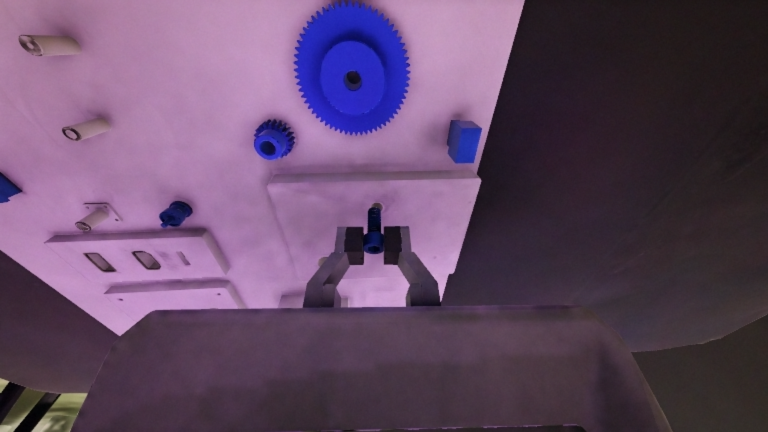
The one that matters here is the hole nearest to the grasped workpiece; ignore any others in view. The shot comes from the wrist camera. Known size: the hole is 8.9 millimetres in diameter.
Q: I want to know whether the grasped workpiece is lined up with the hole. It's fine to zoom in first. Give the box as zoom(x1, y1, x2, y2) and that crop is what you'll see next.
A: zoom(320, 140, 450, 270)
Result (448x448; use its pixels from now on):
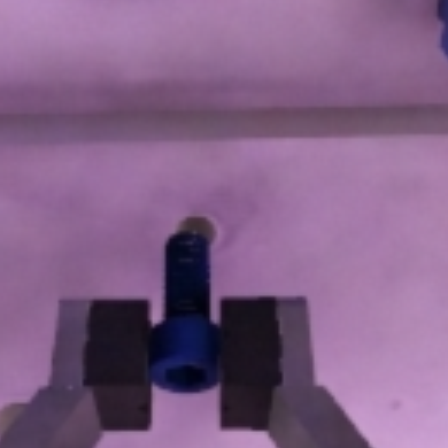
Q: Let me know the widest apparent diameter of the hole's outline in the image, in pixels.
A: 41
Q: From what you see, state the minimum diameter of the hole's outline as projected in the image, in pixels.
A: 33
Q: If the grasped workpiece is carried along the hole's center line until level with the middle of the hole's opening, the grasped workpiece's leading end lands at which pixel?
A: (182, 177)
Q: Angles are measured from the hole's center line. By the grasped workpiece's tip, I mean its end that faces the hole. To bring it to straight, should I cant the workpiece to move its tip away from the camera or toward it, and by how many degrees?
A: Tip away from the camera, 15°
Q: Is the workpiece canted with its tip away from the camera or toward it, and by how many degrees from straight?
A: Tip toward the camera, 15°
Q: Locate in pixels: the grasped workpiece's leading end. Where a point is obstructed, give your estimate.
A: (186, 243)
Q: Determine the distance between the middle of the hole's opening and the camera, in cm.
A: 17.5 cm
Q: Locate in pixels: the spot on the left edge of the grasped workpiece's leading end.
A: (164, 244)
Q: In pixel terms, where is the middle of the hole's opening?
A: (195, 233)
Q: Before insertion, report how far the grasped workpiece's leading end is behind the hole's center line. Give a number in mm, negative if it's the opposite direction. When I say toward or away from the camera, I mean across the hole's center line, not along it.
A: -15
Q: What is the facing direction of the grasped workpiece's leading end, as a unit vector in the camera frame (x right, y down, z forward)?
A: [-0.01, -0.79, 0.61]
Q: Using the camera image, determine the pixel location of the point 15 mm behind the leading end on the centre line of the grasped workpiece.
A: (185, 311)
